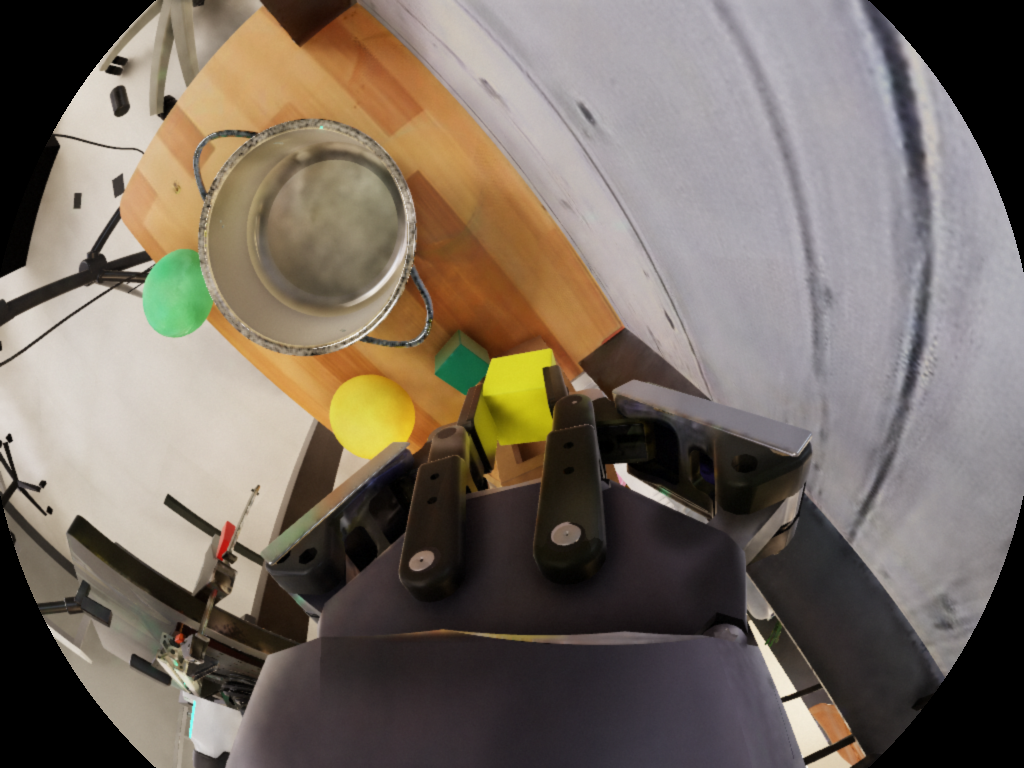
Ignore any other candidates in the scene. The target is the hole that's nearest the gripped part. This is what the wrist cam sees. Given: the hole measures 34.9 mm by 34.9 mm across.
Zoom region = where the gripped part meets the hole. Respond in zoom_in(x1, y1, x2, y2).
zoom_in(440, 340, 660, 560)
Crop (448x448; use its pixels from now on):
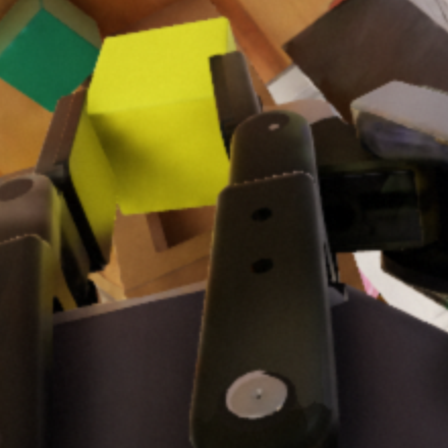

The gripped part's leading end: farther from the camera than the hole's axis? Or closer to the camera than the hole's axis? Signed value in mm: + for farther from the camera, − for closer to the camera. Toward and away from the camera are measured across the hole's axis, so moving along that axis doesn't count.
-14.4

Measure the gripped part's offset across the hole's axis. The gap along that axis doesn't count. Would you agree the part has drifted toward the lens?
Yes

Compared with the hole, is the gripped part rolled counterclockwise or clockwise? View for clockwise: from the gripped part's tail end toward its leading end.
Clockwise

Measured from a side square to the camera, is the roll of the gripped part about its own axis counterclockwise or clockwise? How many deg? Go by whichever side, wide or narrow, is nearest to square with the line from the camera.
Clockwise, 16°

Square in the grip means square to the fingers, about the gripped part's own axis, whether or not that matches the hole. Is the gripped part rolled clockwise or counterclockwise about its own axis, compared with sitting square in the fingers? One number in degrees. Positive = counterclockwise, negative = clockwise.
-10

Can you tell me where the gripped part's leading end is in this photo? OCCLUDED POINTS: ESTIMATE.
(190,165)

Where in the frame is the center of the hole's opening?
(204,182)

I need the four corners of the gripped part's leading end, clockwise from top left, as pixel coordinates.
(138,133), (253,116), (252,202), (121,217)

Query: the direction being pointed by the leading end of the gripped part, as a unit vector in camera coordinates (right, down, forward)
[0.27, 0.79, 0.55]

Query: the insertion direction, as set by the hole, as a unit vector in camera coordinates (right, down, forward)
[0.39, 0.76, 0.52]

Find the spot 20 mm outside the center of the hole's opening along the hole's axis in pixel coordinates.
(175,126)

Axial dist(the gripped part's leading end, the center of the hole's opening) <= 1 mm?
No

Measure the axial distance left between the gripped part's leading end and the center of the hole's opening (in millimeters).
18.5 mm

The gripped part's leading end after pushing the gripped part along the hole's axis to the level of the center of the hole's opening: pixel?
(217,217)
